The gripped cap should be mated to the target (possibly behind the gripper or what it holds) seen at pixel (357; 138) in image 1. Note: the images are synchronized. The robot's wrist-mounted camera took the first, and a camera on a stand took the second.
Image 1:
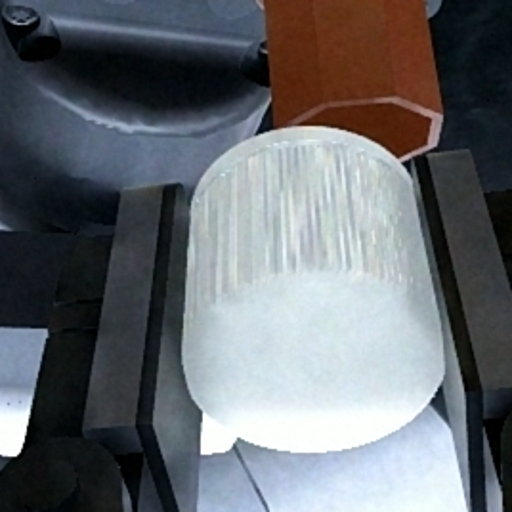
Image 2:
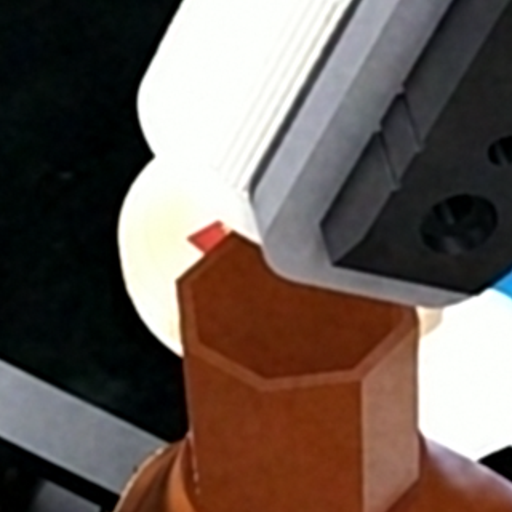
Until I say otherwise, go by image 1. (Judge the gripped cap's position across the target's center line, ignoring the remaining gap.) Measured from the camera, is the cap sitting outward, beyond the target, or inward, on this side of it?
Inward
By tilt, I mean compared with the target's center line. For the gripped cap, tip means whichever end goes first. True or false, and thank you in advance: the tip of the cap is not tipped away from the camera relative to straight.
False
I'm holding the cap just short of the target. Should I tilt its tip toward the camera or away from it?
Toward the camera.
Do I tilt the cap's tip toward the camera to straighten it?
Yes.
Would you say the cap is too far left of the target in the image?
Yes
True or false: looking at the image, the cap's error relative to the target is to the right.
False
